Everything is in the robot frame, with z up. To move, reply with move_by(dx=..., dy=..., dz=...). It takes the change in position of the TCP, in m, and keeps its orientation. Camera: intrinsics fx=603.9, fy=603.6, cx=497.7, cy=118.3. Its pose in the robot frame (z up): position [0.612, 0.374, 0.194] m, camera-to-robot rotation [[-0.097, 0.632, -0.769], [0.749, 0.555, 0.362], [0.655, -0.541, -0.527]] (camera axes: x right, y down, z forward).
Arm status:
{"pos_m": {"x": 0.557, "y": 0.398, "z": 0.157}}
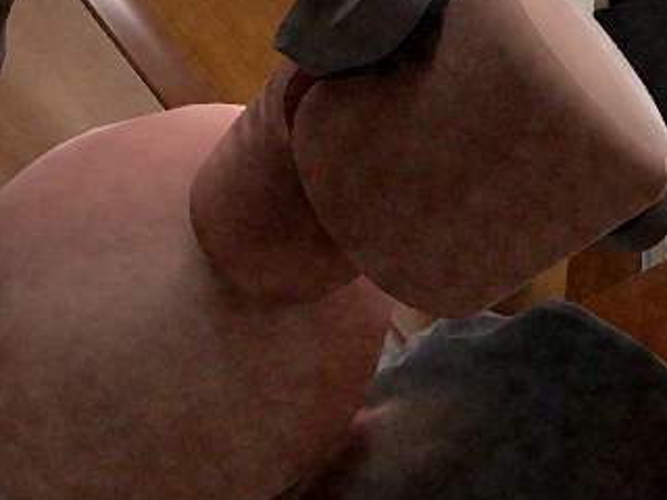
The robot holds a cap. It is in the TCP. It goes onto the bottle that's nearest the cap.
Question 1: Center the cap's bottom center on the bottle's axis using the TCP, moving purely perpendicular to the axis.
move_by(dx=-0.011, dy=-0.005, dz=0.000)
